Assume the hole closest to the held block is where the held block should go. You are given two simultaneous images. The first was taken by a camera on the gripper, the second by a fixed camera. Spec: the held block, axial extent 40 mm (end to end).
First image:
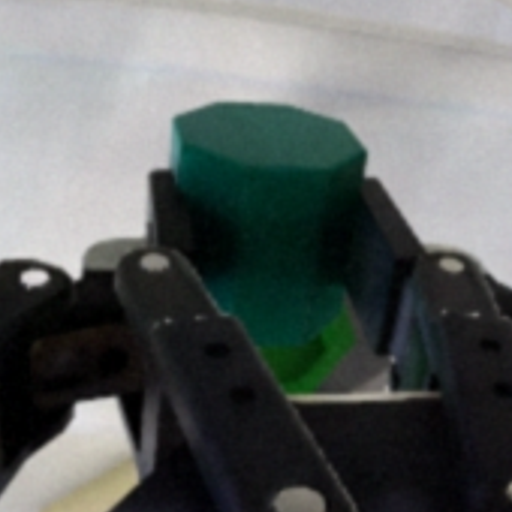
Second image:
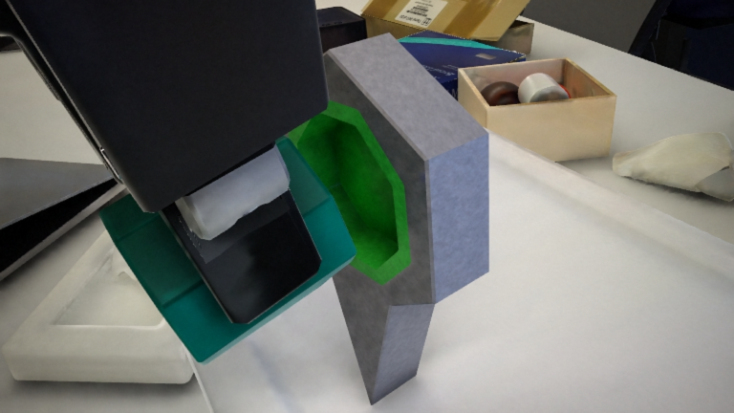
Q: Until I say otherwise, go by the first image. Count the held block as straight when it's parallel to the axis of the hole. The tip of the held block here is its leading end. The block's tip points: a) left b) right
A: a
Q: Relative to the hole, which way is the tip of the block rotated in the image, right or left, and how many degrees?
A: Left, 2 degrees
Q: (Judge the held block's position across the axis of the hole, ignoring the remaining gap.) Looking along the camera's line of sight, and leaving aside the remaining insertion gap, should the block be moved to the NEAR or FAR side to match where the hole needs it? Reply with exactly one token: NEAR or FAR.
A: FAR
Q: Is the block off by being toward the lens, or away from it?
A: Toward the lens, 5.0 mm.
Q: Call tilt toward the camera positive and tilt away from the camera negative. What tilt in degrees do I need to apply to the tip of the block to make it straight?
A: -15°
